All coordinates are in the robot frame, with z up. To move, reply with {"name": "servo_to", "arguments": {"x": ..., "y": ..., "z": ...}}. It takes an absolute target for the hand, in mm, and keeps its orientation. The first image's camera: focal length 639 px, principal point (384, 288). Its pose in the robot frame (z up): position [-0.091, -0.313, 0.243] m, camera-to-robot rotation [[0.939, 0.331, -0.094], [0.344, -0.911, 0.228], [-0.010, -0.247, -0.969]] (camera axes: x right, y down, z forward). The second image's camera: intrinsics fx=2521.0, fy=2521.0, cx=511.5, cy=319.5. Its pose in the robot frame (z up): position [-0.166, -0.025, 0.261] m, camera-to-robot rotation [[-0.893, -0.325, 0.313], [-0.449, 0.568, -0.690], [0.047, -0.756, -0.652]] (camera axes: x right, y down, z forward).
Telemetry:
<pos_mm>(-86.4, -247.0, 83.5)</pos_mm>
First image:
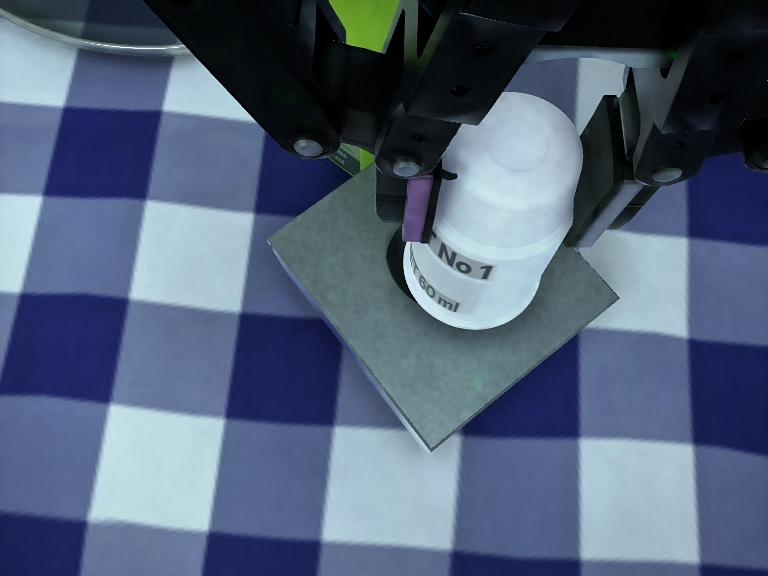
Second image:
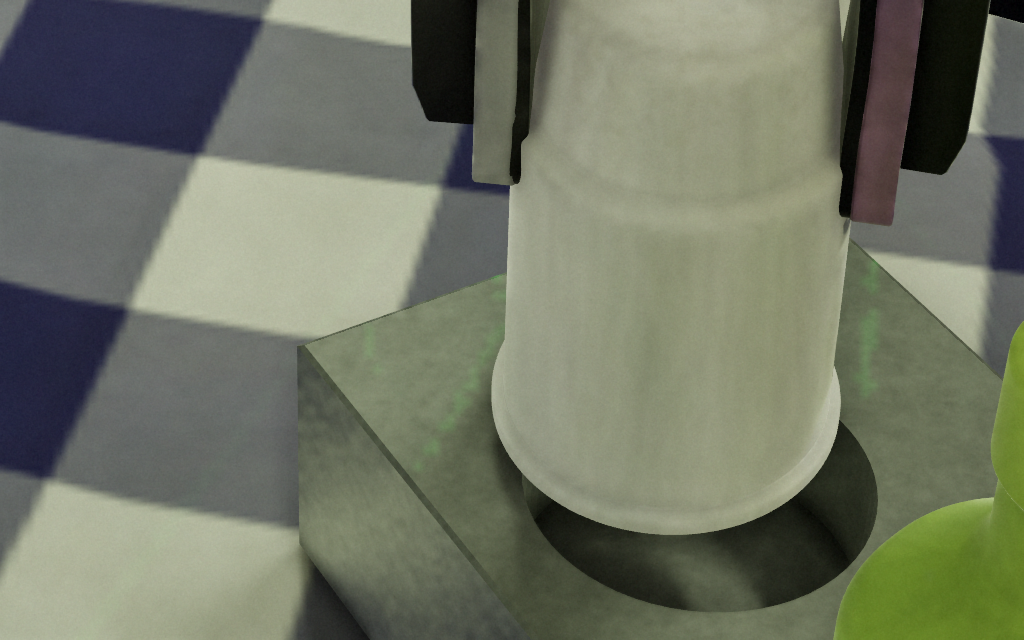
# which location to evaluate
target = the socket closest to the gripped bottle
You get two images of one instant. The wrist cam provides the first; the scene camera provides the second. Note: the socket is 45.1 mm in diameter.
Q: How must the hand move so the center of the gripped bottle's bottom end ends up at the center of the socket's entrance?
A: {"name": "servo_to", "arguments": {"x": -94.2, "y": -241.7, "z": 77.5}}
